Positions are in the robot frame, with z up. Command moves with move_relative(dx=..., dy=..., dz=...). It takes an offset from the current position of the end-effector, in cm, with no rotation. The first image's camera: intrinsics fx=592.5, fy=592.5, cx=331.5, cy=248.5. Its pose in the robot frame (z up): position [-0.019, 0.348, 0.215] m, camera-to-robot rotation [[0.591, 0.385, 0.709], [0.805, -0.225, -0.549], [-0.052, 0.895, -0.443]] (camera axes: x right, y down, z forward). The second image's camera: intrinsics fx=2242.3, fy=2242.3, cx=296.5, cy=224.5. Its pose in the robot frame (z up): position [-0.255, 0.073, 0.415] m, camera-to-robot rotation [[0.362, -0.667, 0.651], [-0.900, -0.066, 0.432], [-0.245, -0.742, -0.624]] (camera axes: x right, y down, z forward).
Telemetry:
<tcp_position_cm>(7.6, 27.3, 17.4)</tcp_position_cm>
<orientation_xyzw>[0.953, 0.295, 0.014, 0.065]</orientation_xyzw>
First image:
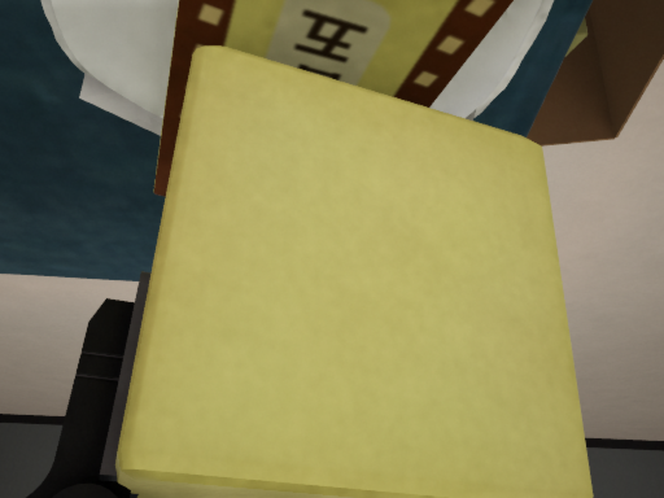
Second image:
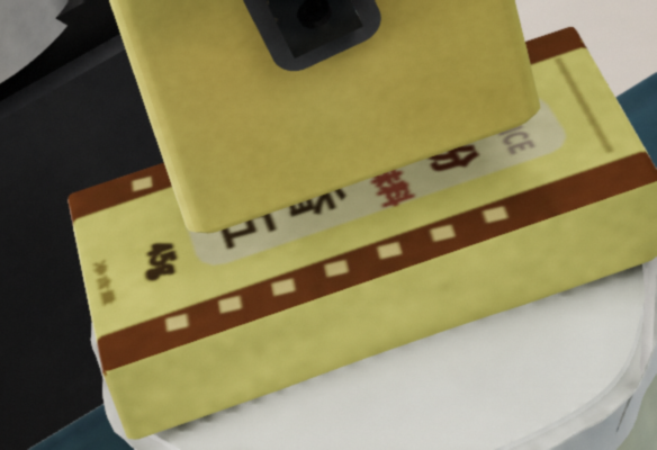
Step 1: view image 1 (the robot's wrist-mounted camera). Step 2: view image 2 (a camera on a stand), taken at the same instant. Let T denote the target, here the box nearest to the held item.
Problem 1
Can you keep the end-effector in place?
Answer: move_relative(dx=0.0, dy=0.0, dz=0.0)
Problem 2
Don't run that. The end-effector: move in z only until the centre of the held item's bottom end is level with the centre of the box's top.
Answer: move_relative(dx=0.0, dy=0.0, dz=-1.9)
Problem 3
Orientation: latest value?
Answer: [0.953, 0.295, 0.014, 0.065]
